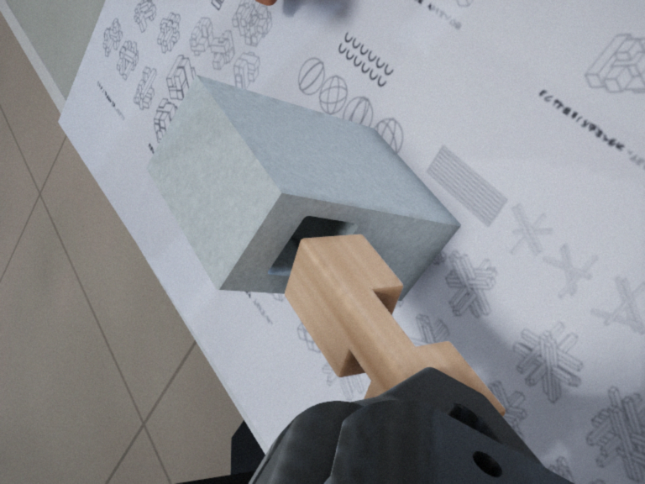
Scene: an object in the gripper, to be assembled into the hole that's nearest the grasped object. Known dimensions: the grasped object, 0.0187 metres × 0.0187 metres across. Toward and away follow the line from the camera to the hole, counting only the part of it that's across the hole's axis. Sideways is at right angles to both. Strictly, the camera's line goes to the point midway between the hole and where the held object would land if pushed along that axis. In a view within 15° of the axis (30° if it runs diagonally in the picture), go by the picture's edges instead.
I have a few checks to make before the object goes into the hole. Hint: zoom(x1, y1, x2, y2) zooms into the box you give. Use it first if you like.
zoom(160, 180, 430, 450)
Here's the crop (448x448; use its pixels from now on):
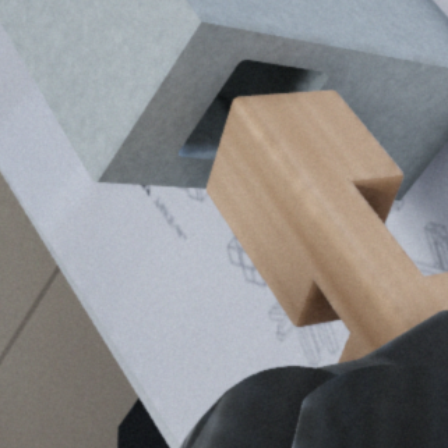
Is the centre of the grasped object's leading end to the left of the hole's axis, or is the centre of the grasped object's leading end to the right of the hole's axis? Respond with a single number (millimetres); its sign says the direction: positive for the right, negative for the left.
-0.4
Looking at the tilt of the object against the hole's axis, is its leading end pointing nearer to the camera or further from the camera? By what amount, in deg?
further, 7°
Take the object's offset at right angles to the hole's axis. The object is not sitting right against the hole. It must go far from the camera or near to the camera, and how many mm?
Far from the camera, by 1.7 mm.
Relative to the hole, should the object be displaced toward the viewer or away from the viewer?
Away from the viewer
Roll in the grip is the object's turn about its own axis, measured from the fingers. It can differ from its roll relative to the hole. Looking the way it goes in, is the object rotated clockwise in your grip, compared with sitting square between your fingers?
No
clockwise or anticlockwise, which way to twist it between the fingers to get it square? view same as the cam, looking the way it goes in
clockwise
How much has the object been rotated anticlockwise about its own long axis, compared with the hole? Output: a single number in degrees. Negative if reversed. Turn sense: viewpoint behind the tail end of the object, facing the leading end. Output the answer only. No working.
16
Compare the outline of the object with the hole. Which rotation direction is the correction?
Clockwise
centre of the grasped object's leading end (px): [269, 138]
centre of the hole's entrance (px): [254, 114]
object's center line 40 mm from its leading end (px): [402, 320]
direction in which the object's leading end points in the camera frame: [-0.45, -0.59, 0.67]
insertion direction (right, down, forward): [-0.48, -0.66, 0.57]
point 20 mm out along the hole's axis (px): [318, 203]
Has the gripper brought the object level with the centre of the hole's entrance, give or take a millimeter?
no
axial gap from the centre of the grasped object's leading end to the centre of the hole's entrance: 6.5 mm
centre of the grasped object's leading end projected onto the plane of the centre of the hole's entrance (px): [249, 110]
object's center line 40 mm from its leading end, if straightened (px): [410, 336]
